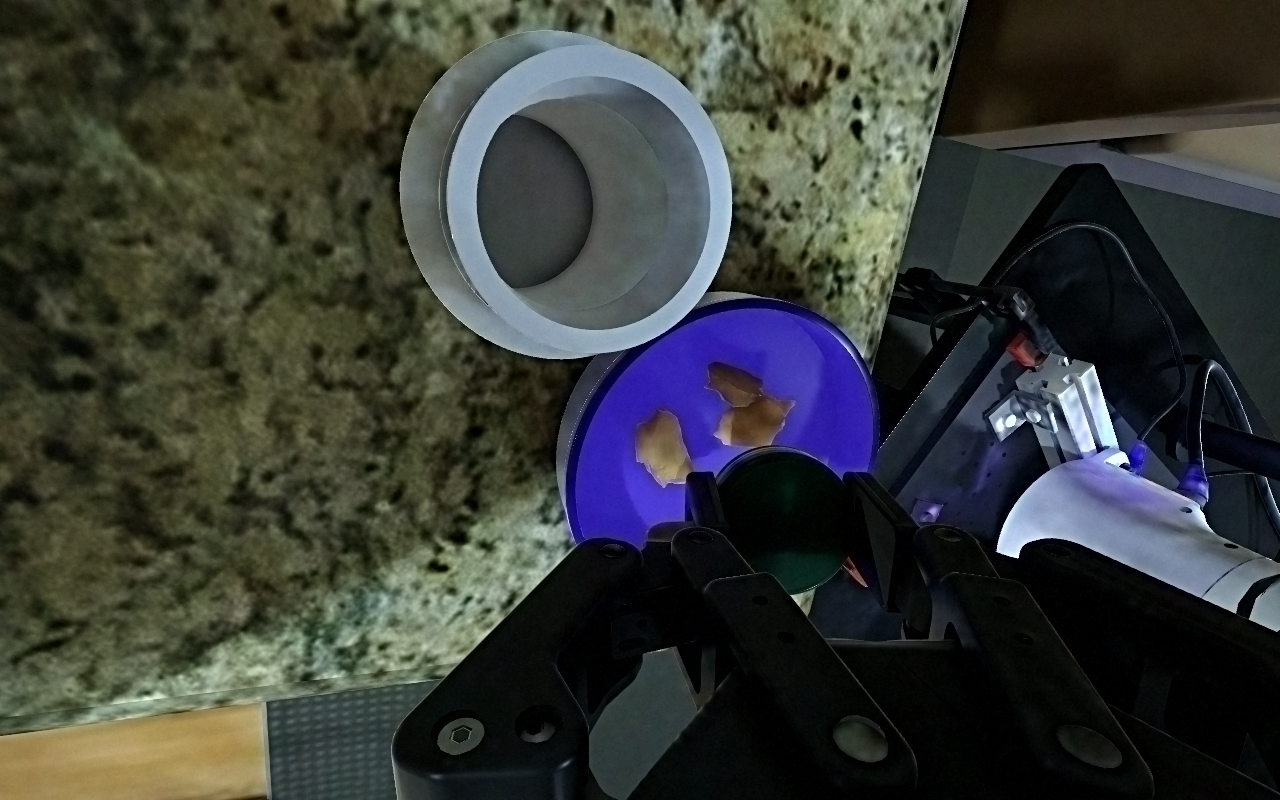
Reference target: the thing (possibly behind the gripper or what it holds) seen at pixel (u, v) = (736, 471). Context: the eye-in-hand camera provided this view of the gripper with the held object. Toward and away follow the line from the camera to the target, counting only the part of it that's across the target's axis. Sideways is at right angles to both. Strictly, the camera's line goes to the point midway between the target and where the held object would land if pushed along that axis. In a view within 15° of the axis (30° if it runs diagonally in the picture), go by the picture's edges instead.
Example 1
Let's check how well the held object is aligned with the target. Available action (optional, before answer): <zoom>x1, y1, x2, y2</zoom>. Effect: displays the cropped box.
<zoom>570, 200, 1090, 720</zoom>
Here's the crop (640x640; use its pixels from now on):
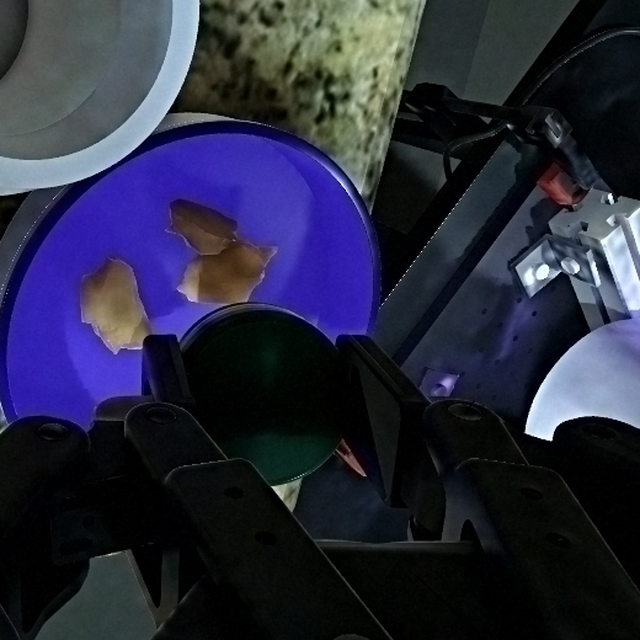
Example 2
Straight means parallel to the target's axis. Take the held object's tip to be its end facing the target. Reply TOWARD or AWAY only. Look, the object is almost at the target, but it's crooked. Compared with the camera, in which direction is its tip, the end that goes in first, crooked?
AWAY
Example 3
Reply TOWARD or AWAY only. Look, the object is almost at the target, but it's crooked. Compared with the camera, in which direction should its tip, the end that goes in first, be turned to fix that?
TOWARD
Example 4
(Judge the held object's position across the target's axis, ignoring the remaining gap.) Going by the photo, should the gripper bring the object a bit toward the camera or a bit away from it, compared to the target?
A bit away from the camera, 1 mm.
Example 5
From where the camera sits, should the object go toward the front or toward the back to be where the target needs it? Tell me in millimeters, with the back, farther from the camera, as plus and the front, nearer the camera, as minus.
+1 mm
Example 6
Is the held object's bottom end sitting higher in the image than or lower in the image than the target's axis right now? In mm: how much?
lower, 2 mm
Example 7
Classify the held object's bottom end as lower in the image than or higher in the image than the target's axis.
lower
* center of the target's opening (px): (204, 334)
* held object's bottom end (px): (249, 384)
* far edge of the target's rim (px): (310, 432)
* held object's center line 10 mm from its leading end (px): (259, 396)
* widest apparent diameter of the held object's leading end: 168 px
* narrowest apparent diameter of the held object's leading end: 163 px
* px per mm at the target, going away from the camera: 3.0
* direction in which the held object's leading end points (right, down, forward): [0.02, -0.07, 1.00]
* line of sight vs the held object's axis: 19.0 deg
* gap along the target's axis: 27 mm
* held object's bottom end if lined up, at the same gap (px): (256, 381)
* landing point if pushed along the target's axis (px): (198, 336)
